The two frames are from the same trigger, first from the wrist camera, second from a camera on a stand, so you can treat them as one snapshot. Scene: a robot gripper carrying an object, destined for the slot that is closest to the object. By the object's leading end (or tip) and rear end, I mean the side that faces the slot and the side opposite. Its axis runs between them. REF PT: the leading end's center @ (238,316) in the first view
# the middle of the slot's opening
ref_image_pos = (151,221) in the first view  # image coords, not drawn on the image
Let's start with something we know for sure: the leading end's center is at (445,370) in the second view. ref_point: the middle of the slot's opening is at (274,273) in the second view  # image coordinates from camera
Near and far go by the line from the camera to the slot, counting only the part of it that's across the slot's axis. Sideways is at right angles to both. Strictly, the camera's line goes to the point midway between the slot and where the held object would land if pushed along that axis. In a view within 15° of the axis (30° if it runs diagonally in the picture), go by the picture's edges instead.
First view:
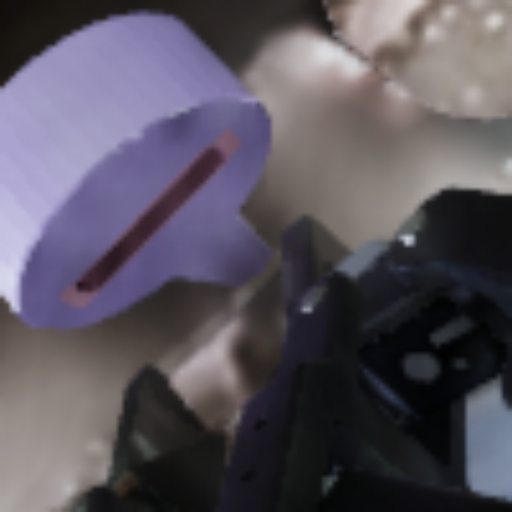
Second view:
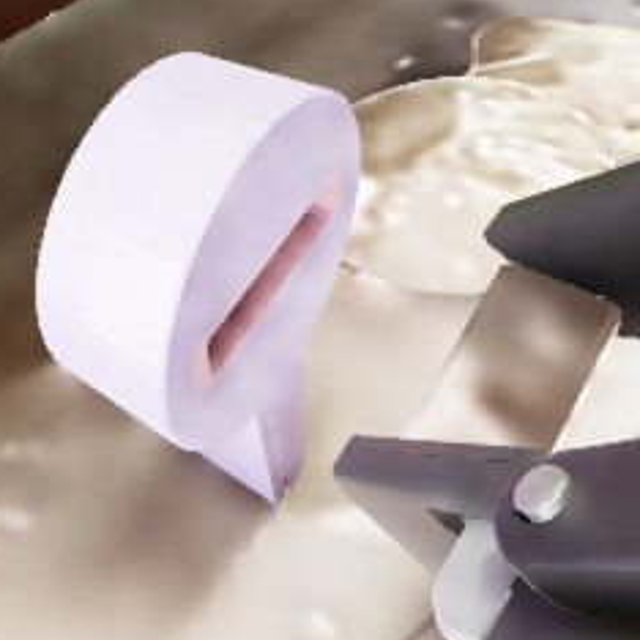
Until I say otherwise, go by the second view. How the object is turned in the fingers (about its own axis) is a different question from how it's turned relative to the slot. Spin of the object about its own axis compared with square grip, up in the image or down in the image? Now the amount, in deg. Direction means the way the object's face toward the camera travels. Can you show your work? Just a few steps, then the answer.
Across its leading end, its midline runs from (379,483) to (504,269)
Square in the fingers, that would run from (379,482) to (503,270)
So it's rolled about 1° down in the image
Answer: 1° down
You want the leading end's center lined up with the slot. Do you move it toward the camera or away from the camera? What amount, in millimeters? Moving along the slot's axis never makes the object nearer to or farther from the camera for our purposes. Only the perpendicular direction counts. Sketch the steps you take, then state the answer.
The second view: leading end at (445,370), slot at (274,273)
The first view: leading end at (238,316), slot at (151,221)
Let g be the gap along the axis, d the offset away from the second view's camera, and s the offset downward in the second view
s ≈ 2.2 mm
In the second view it looks 24.9 mm out along the axis: 0.95 g + 0.32 d = 24.9
In the first view it looks 0.4 mm across the axis (right is positive): 0.68 d - 0.73 s = 0.4
Solving: g = 25.2 mm, d = 3.0 mm
Answer: 3.0 mm toward
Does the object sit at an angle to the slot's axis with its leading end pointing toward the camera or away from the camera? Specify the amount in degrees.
1° away
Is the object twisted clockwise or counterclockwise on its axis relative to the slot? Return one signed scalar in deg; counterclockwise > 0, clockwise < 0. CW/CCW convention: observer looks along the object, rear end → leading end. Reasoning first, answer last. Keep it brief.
Across its leading end, its midline runs from (379,483) to (504,269)
Matched to the slot, that would run from (379,474) to (502,280)
So it's rolled about 9° counterclockwise
Answer: 9
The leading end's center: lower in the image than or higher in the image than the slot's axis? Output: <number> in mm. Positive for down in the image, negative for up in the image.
2.2
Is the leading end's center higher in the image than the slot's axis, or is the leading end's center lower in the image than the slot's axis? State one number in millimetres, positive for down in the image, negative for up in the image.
2.2
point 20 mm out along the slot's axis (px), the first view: (215,293)
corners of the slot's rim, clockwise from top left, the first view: (213,143), (230,156), (94,293), (71,287)
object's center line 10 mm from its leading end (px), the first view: (270,356)
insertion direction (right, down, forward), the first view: [-0.64, -0.71, 0.29]
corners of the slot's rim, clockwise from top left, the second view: (331,176), (332,215), (212,380), (205,343)
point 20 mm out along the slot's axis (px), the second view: (406,335)
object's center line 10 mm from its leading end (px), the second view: (527,413)
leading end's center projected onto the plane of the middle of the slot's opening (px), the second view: (274,288)
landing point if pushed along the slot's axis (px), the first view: (158,225)
